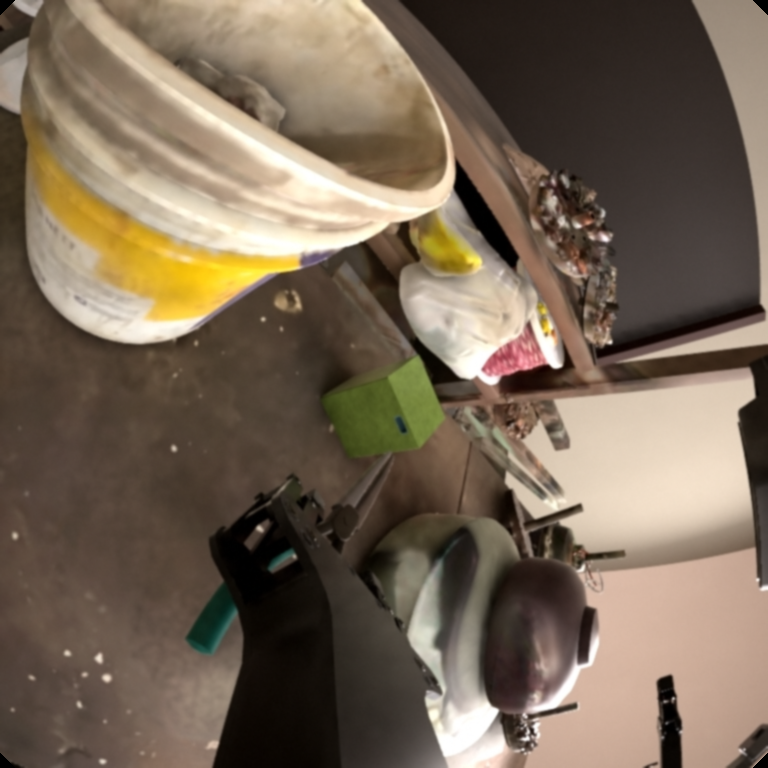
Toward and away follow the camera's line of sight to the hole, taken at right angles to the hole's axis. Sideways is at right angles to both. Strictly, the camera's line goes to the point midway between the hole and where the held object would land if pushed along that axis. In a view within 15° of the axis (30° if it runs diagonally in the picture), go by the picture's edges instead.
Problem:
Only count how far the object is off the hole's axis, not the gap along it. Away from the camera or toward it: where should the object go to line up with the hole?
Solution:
Toward it
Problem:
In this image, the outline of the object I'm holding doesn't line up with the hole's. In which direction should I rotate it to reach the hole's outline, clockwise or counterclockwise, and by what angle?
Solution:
Clockwise, 9°.
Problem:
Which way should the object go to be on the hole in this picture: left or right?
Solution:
left
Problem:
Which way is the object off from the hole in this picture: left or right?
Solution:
right
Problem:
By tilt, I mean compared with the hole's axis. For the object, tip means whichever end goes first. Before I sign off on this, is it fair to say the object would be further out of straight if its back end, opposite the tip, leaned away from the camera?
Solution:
No
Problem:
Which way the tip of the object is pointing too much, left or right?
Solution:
It points too much to the left.
